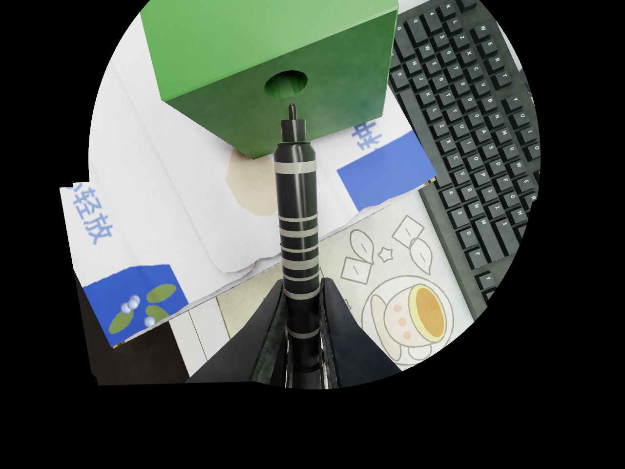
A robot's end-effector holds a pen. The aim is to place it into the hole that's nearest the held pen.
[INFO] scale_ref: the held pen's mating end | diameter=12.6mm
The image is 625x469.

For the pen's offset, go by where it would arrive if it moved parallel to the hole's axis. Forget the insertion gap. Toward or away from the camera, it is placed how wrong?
Too much toward the camera
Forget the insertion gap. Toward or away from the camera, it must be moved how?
Away from the camera
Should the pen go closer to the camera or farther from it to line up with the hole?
Farther
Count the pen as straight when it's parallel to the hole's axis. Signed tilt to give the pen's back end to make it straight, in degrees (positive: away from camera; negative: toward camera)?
-23.6°
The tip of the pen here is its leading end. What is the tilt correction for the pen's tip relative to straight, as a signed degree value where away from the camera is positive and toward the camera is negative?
+23.6°
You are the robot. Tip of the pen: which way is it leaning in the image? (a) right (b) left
a
